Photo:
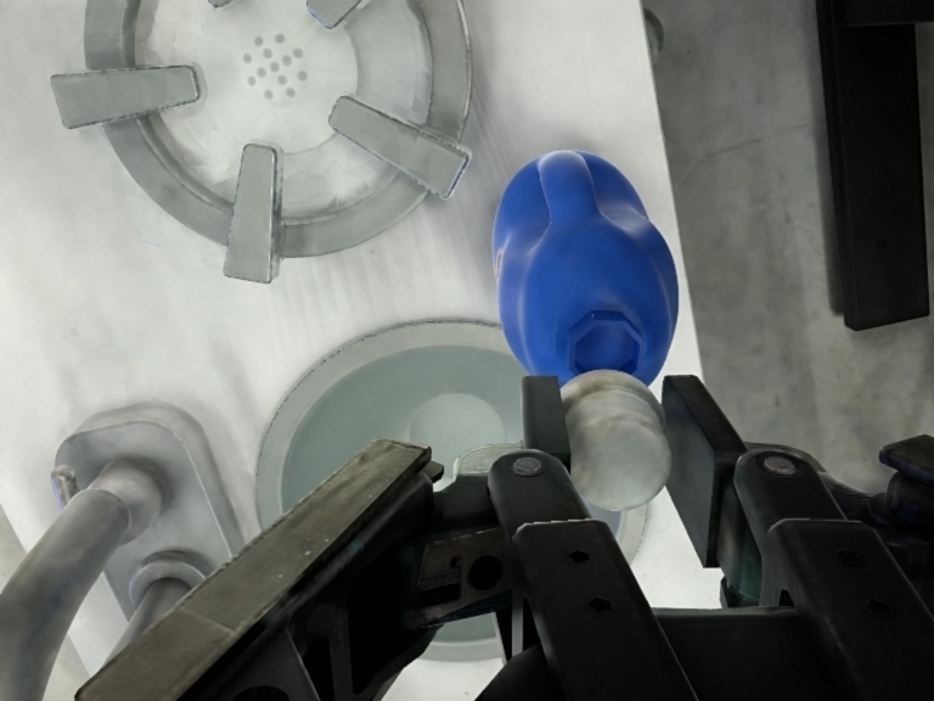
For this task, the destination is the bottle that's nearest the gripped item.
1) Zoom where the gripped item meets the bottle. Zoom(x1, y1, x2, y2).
zoom(490, 240, 730, 480)
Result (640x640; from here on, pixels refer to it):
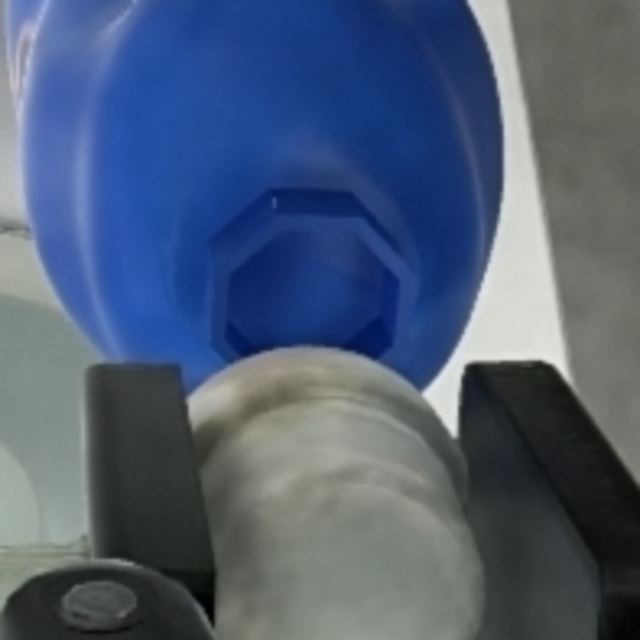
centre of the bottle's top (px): (312, 311)
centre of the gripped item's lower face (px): (301, 493)
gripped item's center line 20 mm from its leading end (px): (340, 582)
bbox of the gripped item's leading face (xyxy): [146, 344, 457, 637]
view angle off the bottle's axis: 23°
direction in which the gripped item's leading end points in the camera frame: [0.02, -0.23, 0.97]
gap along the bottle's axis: 31.2 mm
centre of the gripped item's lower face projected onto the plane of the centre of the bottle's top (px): (259, 346)
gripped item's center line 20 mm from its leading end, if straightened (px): (336, 616)
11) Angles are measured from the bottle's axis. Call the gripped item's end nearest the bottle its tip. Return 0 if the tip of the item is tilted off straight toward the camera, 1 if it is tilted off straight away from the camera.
1
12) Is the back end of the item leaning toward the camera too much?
Yes
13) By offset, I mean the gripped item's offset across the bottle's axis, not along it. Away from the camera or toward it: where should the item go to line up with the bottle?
Toward it
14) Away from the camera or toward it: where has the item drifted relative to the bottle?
Away from it
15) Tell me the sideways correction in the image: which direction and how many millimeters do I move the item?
Right, 5.6 mm
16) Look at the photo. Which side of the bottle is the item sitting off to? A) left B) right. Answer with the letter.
A
